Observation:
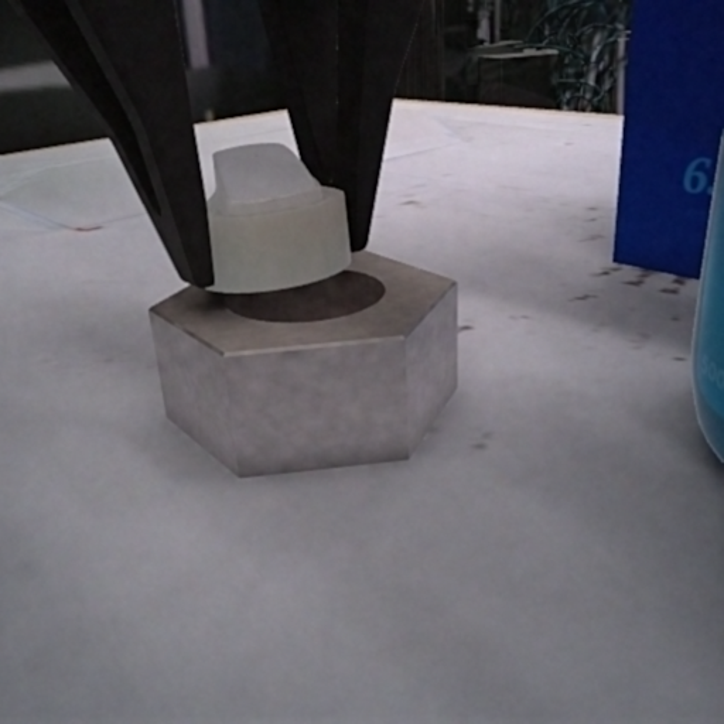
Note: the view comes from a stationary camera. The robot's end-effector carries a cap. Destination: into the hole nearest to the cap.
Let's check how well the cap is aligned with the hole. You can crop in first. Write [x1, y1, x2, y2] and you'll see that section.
[90, 90, 440, 440]
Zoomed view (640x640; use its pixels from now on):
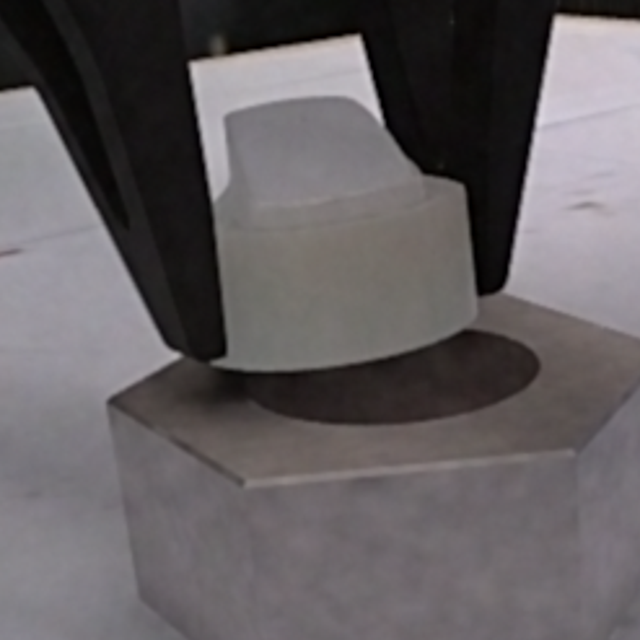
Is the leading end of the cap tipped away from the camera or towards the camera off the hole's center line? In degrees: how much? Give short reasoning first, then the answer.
If it were straight, the cap would be seen about 72° from end-on
It's seen about 76° from end-on
Its tail end leans 76 - 72 = 4° away from the camera, so its leading end points towards the camera
Answer: 4° towards
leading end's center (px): [339, 329]
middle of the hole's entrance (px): [393, 371]
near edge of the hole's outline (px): [401, 424]
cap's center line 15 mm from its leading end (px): [317, 196]
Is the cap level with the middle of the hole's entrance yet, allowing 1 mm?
no
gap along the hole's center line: 4.8 mm
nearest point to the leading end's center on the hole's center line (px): [390, 330]
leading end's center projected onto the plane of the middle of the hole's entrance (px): [343, 369]
